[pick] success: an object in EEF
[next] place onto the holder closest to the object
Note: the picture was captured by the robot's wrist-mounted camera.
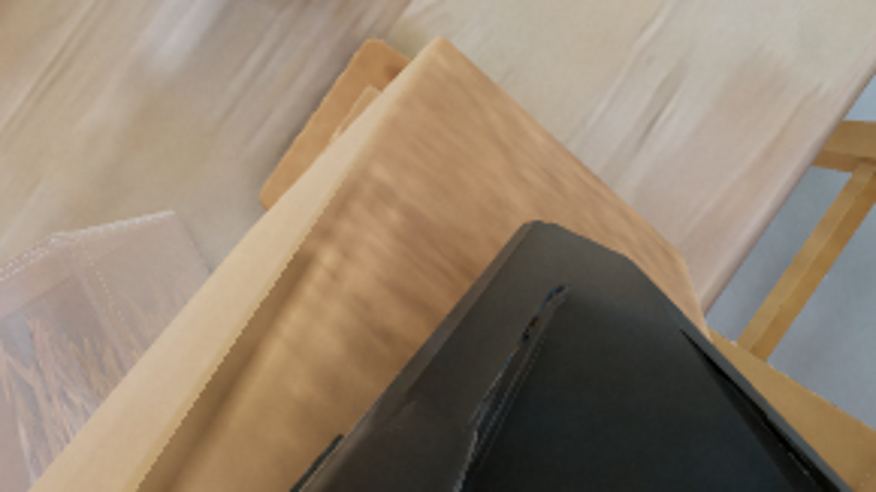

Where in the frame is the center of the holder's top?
(387, 192)
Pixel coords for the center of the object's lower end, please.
(450, 244)
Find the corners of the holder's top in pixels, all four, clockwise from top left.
(368, 81), (499, 172), (406, 308), (276, 212)
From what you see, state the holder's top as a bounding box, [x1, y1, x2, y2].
[276, 81, 499, 308]
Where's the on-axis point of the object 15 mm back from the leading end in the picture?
(434, 305)
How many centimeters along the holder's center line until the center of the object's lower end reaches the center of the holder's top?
Unclear from nearly end-on: about 3.4 to 5 cm. A look from the side would settle it.
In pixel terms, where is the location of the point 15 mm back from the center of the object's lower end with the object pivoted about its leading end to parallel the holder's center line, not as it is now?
(456, 264)
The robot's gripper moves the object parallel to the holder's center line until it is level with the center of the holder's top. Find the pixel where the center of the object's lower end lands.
(440, 209)
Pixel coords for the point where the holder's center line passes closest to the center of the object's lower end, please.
(374, 220)
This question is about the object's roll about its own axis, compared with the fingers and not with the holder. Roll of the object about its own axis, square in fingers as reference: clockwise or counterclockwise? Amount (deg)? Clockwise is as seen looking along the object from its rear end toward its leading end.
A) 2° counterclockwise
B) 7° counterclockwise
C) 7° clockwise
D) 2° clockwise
C
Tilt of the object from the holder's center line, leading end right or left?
Right
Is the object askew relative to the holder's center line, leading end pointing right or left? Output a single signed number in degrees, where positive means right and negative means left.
10
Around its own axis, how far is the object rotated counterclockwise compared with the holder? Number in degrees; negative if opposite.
-9
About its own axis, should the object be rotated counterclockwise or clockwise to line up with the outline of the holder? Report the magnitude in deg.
Counterclockwise, 9°
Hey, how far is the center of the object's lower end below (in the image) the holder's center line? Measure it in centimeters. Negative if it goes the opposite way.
0.3
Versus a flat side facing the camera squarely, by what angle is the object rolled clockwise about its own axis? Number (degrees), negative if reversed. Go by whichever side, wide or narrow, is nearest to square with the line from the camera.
29
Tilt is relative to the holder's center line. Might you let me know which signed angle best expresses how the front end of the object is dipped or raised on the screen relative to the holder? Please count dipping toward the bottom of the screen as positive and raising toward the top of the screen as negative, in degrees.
-19°
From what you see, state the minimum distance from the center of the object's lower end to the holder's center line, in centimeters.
1.1 cm
